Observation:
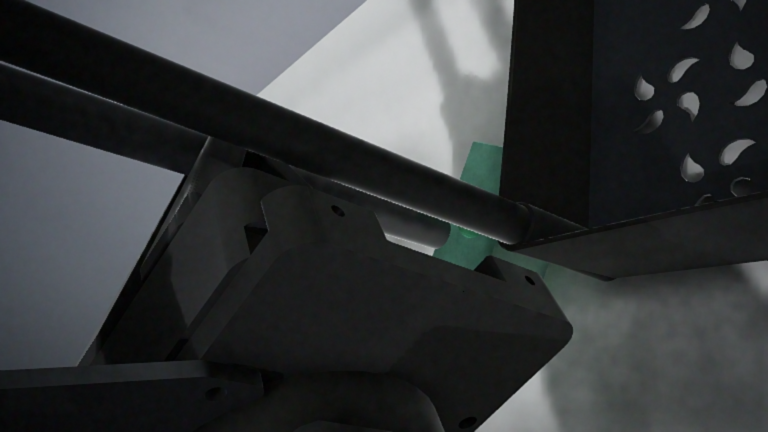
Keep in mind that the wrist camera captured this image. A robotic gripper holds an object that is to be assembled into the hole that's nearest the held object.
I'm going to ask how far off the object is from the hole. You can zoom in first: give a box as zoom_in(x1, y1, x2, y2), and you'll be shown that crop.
zoom_in(350, 150, 520, 320)
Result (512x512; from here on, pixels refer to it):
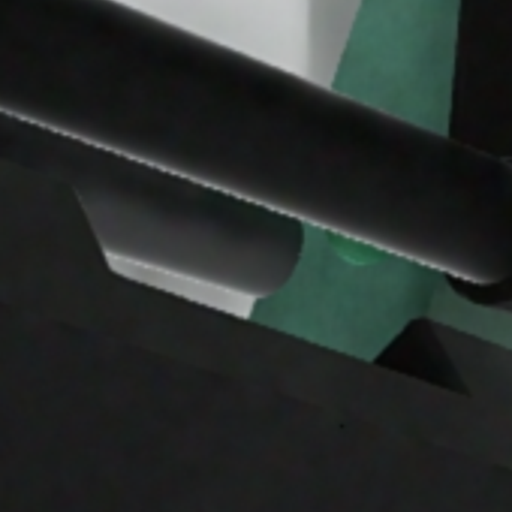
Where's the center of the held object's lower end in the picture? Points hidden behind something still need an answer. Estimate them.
[267, 247]
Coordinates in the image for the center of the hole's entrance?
[376, 192]
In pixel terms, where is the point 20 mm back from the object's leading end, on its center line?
[144, 208]
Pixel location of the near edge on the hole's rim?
[426, 208]
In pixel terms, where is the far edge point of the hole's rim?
[329, 176]
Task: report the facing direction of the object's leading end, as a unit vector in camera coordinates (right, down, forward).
[0.74, 0.24, 0.63]
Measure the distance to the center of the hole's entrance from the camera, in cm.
27.2 cm
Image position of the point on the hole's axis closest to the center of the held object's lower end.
[297, 162]
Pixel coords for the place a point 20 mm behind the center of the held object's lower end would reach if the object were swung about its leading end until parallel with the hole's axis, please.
[139, 203]
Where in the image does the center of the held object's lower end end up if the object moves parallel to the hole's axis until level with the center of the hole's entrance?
[348, 275]
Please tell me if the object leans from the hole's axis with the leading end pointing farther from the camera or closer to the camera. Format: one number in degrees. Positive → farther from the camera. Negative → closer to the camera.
+3.5
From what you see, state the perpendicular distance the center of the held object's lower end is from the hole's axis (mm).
10.7
